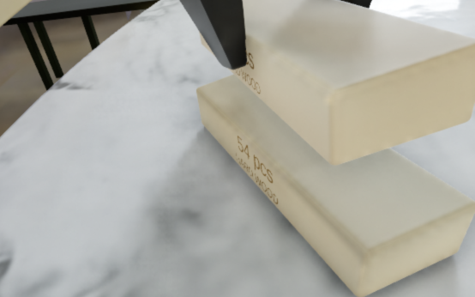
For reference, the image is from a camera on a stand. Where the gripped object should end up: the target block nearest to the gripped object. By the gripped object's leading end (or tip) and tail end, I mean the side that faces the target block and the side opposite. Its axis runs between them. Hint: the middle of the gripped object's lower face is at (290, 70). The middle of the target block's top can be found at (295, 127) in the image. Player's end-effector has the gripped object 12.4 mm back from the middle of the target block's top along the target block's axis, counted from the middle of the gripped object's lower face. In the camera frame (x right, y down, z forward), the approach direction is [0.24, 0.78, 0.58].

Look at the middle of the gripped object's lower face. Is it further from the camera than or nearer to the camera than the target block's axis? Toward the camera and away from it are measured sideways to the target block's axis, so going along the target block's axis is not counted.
Further

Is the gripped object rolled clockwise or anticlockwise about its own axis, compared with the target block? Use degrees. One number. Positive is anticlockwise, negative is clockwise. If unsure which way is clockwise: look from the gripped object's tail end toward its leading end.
-7

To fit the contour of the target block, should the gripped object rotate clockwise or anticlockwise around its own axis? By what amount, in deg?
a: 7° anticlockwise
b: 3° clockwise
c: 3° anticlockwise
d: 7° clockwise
a

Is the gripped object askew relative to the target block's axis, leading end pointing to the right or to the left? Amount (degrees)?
Right, 3°

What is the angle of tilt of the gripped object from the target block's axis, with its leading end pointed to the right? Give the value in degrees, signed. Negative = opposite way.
3

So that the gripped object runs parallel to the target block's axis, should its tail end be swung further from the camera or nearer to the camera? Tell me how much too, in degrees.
Nearer, 3°

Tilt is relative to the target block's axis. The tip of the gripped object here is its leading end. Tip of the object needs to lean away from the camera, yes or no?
Yes

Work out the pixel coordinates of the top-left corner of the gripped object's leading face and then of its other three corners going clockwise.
(200, 45), (270, 22), (473, 122), (332, 169)

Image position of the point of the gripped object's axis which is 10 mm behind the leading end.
(288, 33)

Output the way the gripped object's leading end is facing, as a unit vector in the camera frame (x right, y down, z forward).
[0.27, 0.80, 0.53]

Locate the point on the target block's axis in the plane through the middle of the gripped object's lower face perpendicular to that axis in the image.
(295, 85)

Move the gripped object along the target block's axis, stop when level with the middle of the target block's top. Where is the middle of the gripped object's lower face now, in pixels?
(290, 110)

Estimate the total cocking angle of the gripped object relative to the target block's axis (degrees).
4°
